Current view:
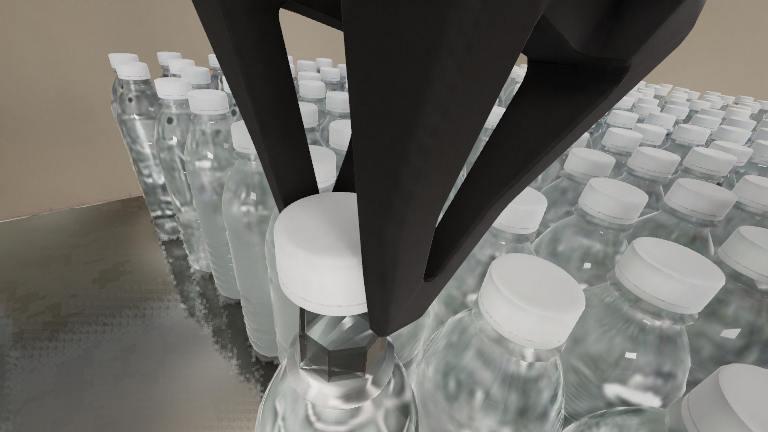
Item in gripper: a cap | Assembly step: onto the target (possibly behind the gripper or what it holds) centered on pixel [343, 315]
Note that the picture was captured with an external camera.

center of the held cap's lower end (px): (341, 270)
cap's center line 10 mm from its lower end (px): (342, 235)
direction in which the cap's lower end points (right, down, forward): [-0.09, 0.86, 0.51]
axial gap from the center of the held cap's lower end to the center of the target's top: 14 mm
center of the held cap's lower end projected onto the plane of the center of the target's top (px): (340, 310)
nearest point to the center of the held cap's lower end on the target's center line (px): (344, 275)

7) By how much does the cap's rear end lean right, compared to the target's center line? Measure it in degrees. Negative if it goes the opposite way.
0

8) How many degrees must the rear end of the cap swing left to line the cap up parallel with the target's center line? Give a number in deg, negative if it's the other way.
0

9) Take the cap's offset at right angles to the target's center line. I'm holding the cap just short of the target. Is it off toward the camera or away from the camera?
It's off away from the camera.

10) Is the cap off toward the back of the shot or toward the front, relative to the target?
Toward the back

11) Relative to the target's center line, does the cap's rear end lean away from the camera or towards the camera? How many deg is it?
away, 1°
